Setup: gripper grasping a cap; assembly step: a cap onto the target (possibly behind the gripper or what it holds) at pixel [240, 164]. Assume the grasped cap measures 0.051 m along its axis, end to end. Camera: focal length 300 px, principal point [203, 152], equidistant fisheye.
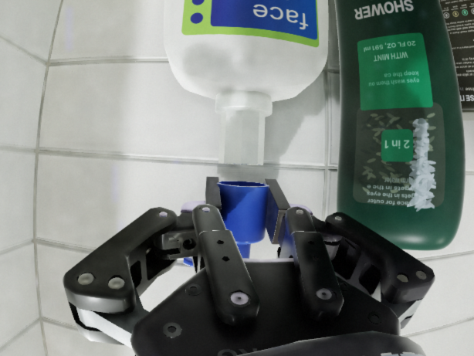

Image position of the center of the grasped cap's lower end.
[242, 183]

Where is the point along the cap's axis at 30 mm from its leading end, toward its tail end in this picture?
[239, 235]

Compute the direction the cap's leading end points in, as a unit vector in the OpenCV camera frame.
[0.05, -1.00, 0.00]

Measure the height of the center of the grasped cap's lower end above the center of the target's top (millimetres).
10.8 mm

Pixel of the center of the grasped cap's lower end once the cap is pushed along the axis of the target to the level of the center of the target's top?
[243, 164]

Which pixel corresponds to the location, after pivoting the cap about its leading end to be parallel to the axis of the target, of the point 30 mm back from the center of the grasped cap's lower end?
[239, 236]

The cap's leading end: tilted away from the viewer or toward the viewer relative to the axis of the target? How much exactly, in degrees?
Toward, 3°

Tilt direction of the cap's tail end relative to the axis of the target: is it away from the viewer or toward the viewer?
Away

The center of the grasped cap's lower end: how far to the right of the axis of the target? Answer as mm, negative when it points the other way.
1.7

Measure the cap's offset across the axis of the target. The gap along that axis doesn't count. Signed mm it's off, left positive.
-1.7 mm
